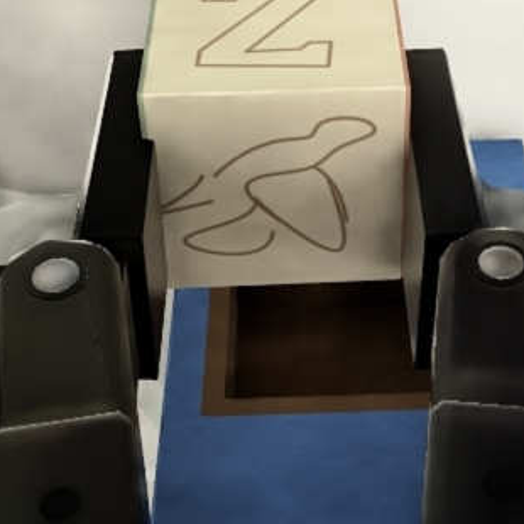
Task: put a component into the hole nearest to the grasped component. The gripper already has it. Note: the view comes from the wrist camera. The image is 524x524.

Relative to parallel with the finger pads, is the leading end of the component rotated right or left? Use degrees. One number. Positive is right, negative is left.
1
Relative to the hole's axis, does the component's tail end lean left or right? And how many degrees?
Left, 1°
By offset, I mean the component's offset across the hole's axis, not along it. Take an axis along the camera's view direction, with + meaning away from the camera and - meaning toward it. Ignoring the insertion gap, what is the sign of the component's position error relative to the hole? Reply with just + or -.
-
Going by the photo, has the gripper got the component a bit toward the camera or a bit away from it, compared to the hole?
A bit toward the camera, 12.4 mm.
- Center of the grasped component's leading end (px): [283, 209]
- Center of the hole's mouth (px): [343, 308]
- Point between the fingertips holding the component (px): [278, 107]
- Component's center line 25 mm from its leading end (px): [276, 53]
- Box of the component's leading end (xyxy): [161, 139, 405, 290]
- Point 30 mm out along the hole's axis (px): [344, 161]
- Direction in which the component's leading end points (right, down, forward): [-0.02, 0.81, 0.59]
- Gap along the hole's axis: 32.0 mm
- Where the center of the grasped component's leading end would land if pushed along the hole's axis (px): [288, 369]
